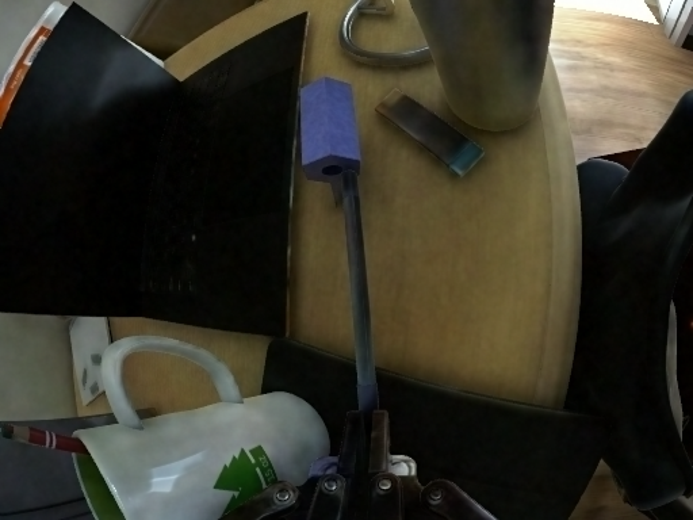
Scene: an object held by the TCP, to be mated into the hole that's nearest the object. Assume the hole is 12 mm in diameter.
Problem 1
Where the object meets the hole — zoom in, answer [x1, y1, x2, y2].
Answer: [270, 160, 410, 300]
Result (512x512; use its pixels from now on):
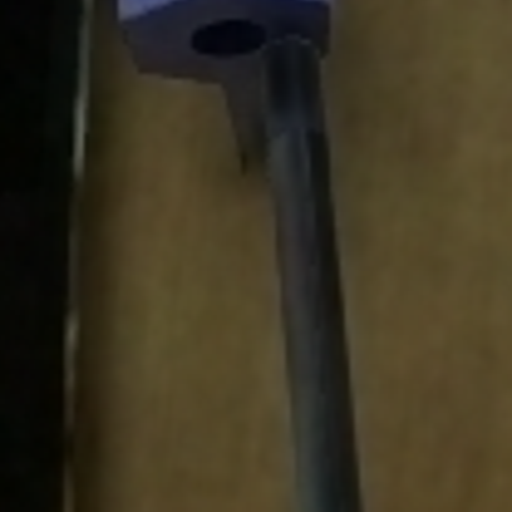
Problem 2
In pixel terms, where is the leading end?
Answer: [289, 48]
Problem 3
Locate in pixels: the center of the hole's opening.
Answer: [229, 39]
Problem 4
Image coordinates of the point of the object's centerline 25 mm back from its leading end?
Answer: [303, 203]
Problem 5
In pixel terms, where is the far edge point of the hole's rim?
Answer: [231, 56]
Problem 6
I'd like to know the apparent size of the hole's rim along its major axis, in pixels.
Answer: 80
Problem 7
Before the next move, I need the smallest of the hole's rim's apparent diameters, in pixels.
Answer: 36
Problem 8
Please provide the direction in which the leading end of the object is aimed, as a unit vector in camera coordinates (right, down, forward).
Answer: [-0.08, -0.98, 0.18]
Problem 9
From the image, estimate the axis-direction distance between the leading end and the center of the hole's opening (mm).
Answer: 1.4
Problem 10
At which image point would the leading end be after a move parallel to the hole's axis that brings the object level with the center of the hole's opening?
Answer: [288, 40]
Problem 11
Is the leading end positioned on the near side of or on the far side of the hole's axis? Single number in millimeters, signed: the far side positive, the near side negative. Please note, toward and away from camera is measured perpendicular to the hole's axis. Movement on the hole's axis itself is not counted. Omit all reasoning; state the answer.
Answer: 2.3
